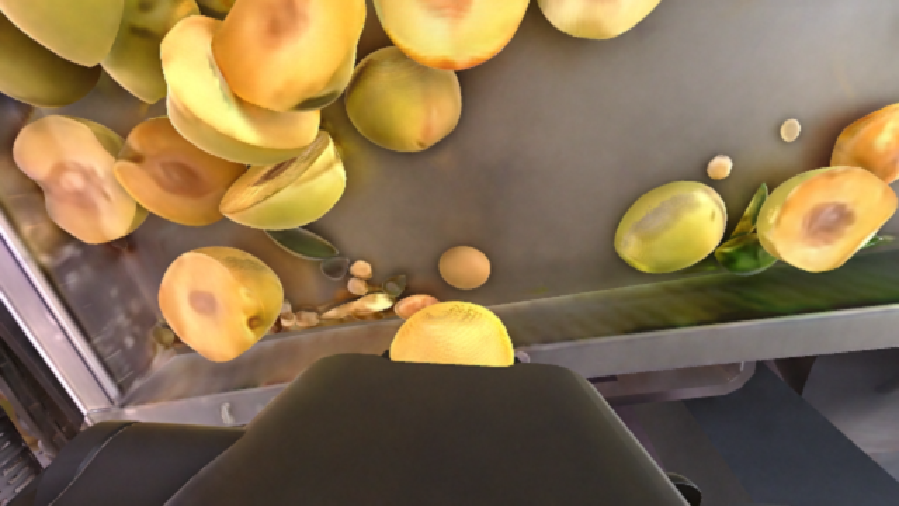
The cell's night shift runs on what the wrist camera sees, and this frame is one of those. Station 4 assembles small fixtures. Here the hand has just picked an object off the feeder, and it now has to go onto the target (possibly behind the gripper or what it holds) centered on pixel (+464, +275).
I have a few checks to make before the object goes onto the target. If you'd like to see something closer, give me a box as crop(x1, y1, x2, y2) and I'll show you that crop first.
crop(340, 236, 610, 506)
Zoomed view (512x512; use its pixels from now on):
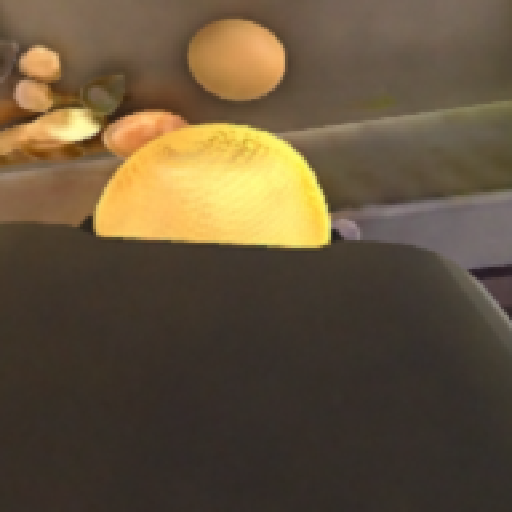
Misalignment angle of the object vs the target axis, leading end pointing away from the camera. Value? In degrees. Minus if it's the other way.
4
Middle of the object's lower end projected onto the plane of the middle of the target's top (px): (226, 101)
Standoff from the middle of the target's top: 70.4 mm
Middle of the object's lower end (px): (216, 241)
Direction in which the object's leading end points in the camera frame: [0.04, -0.30, 0.95]
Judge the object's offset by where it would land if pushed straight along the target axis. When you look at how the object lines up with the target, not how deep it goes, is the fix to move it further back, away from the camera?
No
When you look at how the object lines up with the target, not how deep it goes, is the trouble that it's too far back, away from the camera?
Yes
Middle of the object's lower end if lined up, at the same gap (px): (230, 206)
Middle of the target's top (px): (236, 74)
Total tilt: 5°
